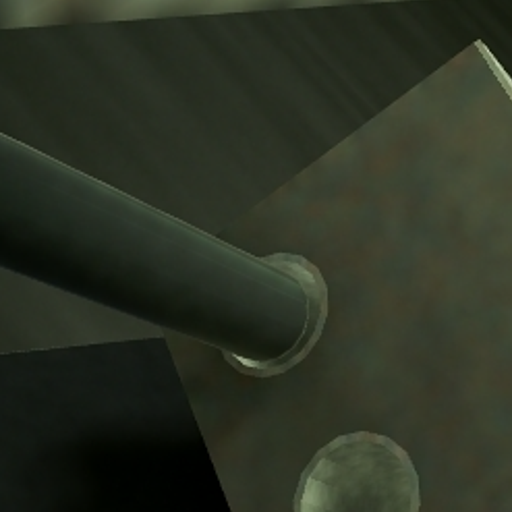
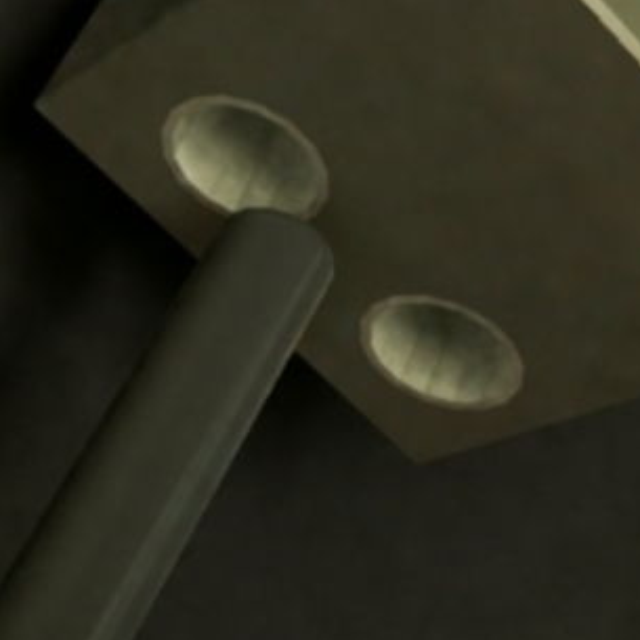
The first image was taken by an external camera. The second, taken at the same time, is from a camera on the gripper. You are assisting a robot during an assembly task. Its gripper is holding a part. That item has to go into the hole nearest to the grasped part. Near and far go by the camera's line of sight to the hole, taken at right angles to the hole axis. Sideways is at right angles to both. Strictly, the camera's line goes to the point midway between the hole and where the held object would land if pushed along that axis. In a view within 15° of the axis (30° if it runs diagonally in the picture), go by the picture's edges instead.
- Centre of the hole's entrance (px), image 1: (271, 313)
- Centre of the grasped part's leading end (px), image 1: (278, 320)
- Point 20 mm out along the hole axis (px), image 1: (167, 253)
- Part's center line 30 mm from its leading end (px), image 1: (77, 233)
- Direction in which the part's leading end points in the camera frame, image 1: [0.47, 0.27, 0.84]
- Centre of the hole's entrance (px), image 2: (244, 163)
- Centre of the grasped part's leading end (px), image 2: (285, 238)
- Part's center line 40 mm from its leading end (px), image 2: (77, 600)
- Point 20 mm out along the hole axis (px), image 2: (161, 318)
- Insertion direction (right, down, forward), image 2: [0.38, -0.70, 0.60]
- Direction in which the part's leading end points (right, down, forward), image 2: [0.45, -0.72, 0.53]
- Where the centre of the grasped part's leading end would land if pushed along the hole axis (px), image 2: (307, 194)
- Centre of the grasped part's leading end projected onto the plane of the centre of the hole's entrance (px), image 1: (306, 336)

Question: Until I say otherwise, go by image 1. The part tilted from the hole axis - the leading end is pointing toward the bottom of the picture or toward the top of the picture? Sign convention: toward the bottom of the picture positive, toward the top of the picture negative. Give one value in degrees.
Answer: -5

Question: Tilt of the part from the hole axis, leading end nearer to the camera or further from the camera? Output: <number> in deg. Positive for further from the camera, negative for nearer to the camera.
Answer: -3

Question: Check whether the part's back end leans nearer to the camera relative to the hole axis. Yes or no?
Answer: No

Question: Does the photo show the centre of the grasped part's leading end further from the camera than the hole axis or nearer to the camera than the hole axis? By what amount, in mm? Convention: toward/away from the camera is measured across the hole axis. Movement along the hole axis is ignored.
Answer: Nearer, 6.5 mm

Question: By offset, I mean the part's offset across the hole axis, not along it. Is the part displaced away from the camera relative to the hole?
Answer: No

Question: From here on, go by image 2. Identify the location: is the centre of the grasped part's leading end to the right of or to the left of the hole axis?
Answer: Right

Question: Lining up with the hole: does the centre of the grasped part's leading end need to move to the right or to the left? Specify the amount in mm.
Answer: Left, 6.5 mm

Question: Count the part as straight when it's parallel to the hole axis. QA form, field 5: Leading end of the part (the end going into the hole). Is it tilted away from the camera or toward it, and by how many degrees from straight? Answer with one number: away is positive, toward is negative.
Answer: -5°

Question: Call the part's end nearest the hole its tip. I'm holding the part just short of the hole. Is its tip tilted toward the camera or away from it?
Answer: Toward the camera.
